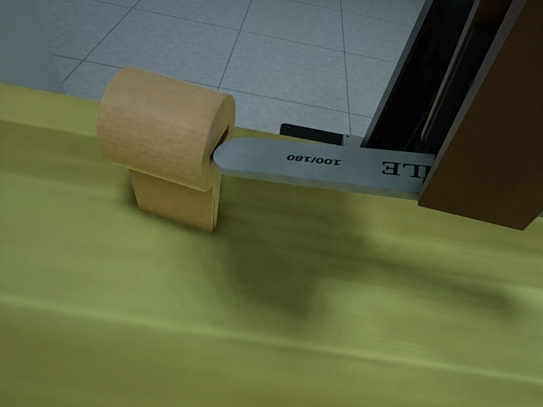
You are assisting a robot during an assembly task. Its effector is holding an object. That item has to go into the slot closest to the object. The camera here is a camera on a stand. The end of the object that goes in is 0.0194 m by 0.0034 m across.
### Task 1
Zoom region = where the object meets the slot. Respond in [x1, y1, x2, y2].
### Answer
[100, 50, 390, 340]
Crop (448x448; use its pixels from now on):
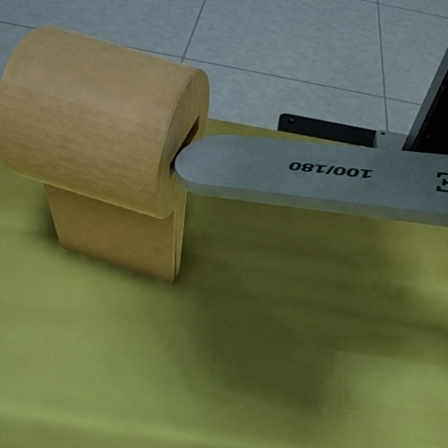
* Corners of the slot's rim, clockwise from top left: x=199, y=114, x=198, y=130, x=169, y=180, x=169, y=164
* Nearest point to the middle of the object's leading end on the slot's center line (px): x=193, y=148

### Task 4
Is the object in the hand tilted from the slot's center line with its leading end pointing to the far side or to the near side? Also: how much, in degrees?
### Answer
13.5° to the far side

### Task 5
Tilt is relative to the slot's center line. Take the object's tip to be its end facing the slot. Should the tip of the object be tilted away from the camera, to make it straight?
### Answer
No
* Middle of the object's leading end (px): x=179, y=159
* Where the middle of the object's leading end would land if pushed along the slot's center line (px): x=170, y=156

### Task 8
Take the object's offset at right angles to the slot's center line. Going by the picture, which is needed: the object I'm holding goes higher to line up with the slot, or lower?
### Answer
higher

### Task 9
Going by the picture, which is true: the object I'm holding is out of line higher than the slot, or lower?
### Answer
lower

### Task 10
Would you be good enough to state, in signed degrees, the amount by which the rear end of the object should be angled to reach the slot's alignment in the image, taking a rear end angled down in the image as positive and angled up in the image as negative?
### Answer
+9.7°

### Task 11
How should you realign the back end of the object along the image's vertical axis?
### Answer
Tilt it down
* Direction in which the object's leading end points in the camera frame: [-0.94, -0.14, 0.30]

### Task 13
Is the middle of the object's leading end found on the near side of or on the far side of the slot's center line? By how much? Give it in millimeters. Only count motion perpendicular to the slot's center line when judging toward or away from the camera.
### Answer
11.1 mm to the near side

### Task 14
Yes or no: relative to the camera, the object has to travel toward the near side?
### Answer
No
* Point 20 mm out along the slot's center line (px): x=259, y=168
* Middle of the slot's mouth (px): x=184, y=146
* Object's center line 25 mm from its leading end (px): x=280, y=170
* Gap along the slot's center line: 2.4 mm
